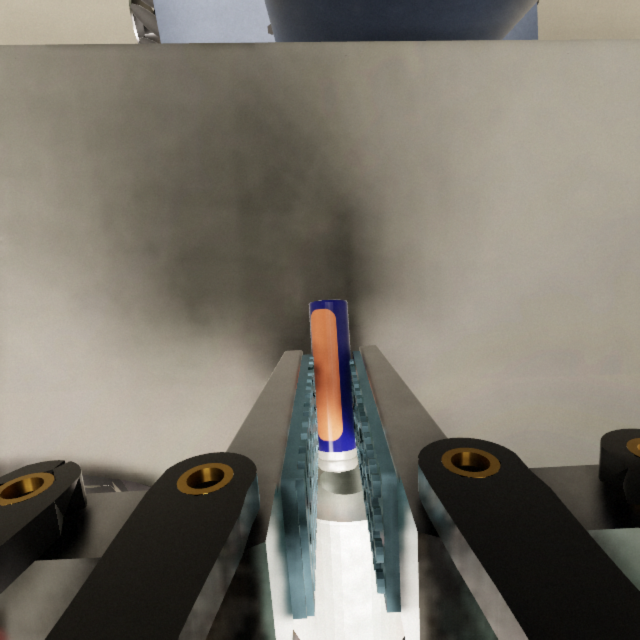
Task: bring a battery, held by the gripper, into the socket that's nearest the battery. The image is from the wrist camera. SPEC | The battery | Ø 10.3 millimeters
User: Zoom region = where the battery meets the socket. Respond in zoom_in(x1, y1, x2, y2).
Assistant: zoom_in(180, 290, 430, 540)
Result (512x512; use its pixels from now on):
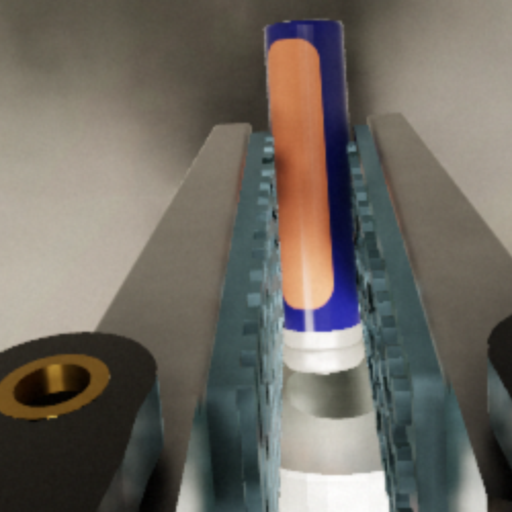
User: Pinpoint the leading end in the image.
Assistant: (324, 370)
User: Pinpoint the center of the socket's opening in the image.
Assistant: (337, 387)
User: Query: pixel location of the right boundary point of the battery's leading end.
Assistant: (364, 367)
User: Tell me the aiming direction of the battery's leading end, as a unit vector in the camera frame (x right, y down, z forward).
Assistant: [0.06, 1.00, -0.06]
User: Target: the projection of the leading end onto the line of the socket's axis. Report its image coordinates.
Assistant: (336, 366)
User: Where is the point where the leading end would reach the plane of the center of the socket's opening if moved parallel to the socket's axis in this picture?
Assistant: (325, 390)
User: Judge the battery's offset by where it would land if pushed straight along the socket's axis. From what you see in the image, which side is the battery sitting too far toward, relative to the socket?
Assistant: The left
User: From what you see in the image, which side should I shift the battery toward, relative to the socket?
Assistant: The right
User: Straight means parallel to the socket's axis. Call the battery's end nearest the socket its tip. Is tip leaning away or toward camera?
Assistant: toward
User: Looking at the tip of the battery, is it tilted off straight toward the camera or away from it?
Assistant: Toward
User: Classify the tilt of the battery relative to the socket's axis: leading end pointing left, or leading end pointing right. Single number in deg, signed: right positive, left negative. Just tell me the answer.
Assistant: 1.2
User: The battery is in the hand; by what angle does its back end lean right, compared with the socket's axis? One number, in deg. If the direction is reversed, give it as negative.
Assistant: -1.2
